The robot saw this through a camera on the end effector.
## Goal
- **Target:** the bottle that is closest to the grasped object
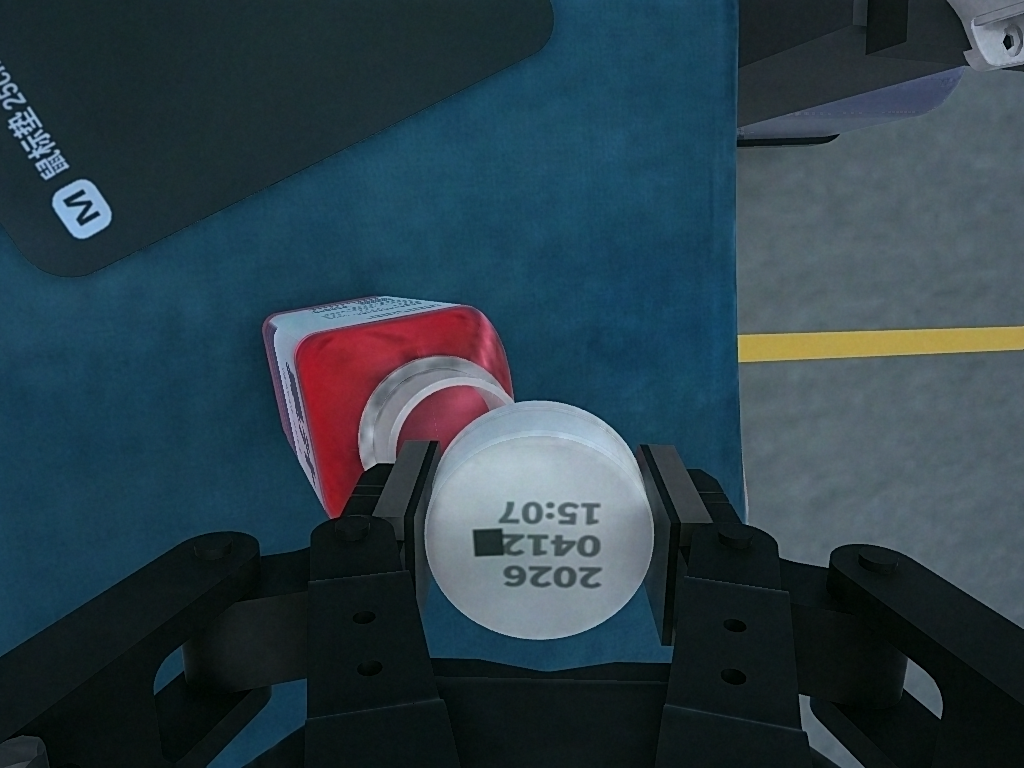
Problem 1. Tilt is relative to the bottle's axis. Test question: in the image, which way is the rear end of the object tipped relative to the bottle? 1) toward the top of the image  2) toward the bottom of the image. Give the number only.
2
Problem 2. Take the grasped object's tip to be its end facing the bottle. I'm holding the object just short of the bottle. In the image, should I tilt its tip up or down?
Down
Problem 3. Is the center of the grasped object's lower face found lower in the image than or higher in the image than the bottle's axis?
Lower
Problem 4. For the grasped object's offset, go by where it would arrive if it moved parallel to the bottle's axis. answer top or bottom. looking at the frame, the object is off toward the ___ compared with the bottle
bottom
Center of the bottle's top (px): [460, 450]
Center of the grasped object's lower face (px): [537, 500]
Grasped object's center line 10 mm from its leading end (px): [538, 524]
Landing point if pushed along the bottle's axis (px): [477, 460]
